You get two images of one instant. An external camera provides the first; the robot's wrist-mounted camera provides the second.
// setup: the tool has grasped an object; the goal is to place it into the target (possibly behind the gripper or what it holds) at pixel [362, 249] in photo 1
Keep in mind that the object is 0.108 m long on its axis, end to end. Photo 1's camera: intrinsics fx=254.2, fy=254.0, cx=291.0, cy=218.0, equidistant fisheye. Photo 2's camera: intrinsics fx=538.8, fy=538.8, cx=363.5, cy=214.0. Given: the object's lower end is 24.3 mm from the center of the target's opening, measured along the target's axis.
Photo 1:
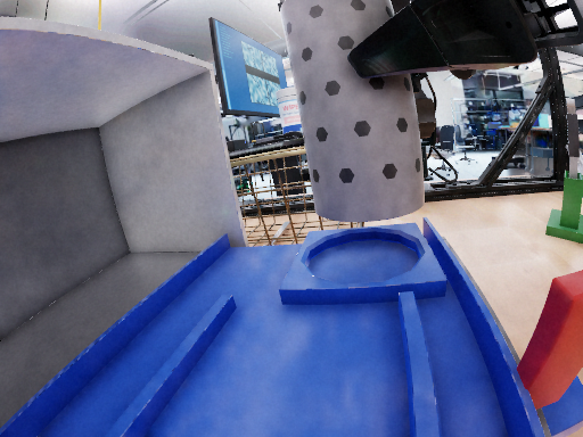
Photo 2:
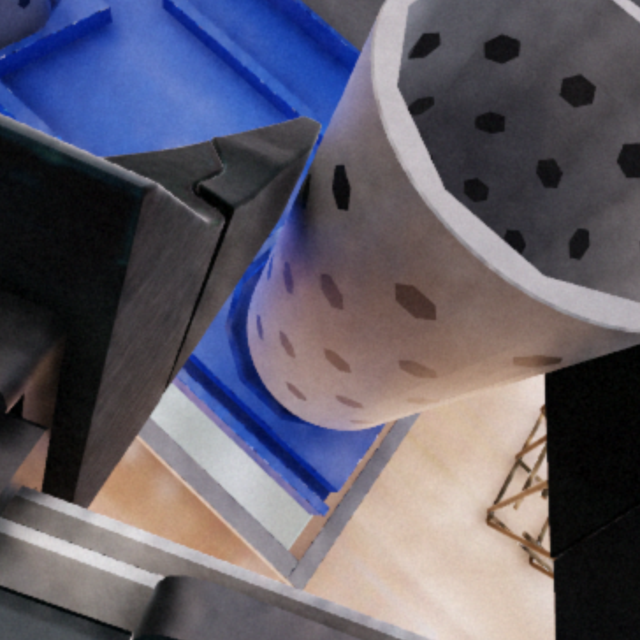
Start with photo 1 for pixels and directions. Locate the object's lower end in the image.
(369, 203)
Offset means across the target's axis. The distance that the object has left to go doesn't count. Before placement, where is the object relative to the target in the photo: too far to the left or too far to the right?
It's too far to the right.
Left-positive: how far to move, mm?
5.9 mm
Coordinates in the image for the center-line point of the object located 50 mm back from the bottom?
(357, 107)
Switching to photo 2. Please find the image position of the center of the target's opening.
(327, 324)
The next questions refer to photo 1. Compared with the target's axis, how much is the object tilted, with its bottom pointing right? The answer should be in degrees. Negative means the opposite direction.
0
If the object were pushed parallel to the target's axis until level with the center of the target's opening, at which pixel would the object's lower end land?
(372, 246)
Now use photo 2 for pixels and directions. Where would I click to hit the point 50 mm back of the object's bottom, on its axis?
(410, 267)
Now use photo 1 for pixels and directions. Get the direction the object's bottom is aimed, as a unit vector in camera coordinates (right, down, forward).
[0.17, 0.95, 0.28]
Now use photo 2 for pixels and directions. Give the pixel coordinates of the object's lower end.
(345, 326)
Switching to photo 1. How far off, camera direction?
4.0 mm too far from the camera.
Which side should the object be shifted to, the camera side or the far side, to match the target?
The camera side, 4.0 mm.
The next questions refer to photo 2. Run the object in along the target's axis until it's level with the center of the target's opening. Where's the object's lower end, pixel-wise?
(325, 345)
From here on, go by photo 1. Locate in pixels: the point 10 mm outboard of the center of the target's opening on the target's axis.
(361, 232)
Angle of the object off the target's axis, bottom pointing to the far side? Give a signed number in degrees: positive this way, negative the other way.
0
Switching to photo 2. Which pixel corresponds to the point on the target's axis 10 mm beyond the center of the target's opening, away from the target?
(335, 316)
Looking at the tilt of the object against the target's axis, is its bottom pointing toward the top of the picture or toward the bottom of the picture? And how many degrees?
0°
